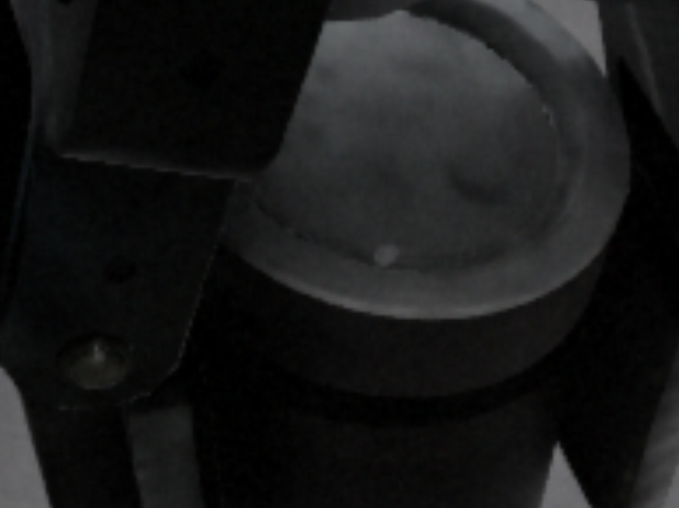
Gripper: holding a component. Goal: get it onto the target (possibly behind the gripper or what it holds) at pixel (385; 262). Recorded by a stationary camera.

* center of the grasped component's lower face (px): [389, 212]
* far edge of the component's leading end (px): [401, 51]
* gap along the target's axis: 6 mm
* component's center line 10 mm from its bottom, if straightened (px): [394, 129]
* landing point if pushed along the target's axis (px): [386, 260]
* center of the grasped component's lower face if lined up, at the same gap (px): [388, 214]
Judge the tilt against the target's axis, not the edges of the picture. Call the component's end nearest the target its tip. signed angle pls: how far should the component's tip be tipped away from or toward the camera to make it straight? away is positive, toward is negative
-6°
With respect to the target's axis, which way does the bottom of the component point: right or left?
left
